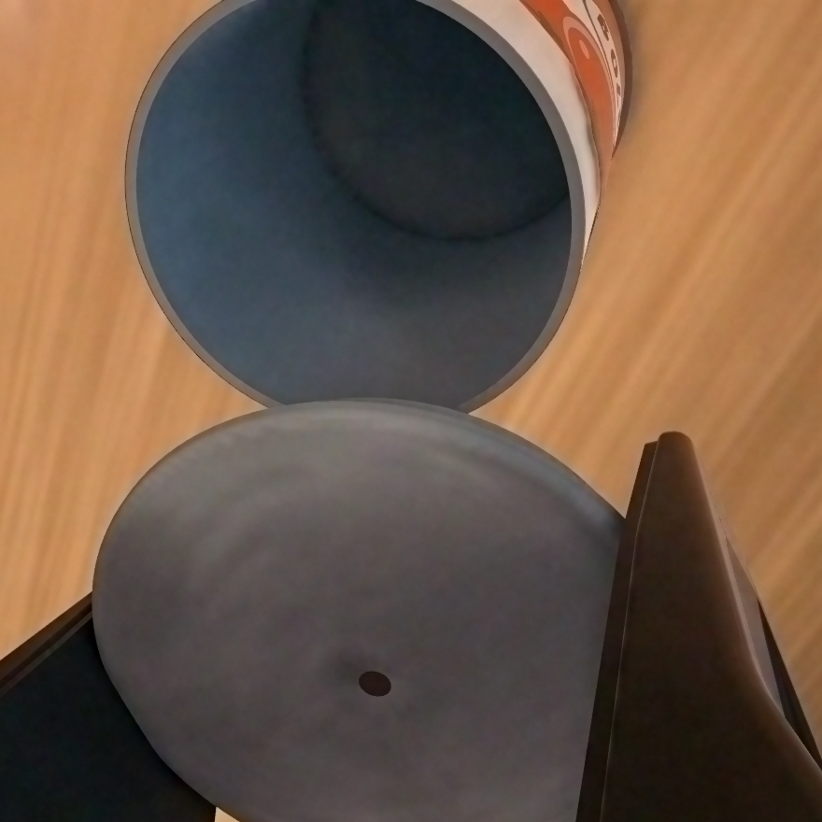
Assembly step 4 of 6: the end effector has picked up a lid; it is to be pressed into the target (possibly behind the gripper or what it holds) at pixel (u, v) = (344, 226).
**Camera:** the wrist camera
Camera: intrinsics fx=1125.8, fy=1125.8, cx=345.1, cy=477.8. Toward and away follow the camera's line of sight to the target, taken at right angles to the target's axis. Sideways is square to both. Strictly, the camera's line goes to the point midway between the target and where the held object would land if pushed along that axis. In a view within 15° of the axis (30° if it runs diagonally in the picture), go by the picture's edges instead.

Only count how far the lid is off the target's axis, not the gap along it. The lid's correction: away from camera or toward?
Toward the camera.
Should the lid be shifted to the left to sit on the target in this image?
Yes
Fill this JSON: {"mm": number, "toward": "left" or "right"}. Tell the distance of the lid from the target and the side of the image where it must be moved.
{"mm": 20, "toward": "left"}
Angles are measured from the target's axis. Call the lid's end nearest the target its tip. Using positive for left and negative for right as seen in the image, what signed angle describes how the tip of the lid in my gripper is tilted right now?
2°
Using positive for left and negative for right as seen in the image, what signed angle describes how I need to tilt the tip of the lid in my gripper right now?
-2°
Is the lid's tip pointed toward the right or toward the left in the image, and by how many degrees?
Toward the left, 2°
